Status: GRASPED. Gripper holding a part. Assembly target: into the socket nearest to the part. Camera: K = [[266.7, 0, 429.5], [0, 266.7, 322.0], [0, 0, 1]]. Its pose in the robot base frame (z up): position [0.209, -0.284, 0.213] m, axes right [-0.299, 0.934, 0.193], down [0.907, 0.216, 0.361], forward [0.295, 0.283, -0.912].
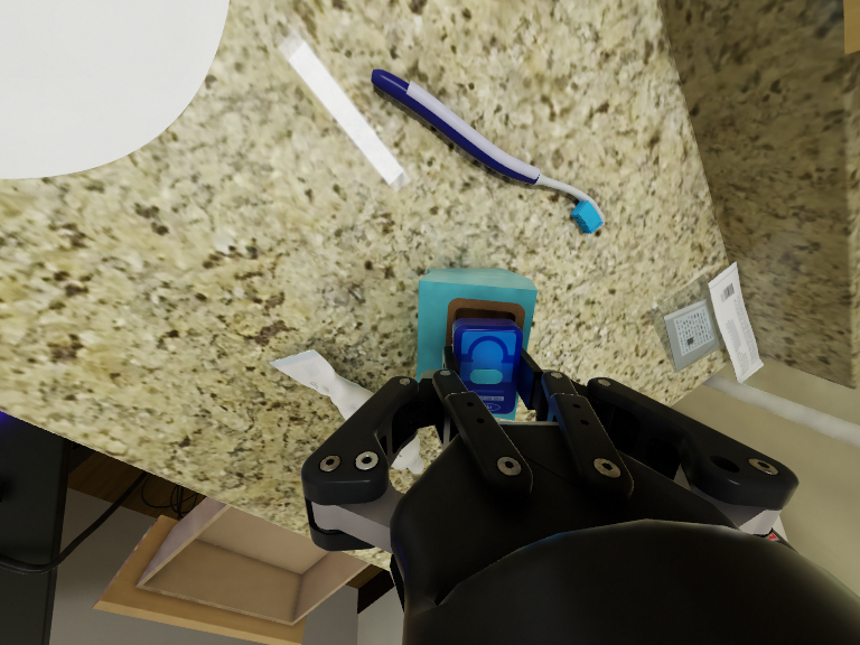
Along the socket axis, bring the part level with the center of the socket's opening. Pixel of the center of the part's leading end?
(481, 354)
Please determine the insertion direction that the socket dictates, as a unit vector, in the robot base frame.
[-0.10, 0.40, -0.91]
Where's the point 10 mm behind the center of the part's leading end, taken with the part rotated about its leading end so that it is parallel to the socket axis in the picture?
(480, 367)
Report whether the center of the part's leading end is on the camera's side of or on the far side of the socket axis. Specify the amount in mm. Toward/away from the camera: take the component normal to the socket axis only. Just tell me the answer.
2.8 mm to the far side
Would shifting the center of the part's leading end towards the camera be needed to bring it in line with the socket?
Yes
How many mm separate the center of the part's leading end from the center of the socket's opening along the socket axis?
7.2 mm
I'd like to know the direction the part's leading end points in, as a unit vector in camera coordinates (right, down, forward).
[0.04, -0.29, 0.96]
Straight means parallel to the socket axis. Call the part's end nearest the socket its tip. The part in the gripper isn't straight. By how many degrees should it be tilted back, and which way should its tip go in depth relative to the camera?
3°, tip toward the camera
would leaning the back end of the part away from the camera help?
yes
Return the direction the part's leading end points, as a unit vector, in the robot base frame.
[0.01, 0.24, -0.97]
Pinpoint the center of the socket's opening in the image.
(480, 350)
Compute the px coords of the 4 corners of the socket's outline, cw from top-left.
(454, 306), (518, 312), (505, 392), (449, 382)
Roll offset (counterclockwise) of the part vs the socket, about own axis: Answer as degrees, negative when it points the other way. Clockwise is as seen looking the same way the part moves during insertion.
2
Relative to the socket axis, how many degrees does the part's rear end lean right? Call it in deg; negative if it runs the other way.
11
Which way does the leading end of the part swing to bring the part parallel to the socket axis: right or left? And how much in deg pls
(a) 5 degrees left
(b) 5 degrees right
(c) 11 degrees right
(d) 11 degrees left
c
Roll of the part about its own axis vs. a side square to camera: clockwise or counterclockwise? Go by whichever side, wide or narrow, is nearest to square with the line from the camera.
Clockwise
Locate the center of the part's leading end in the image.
(481, 359)
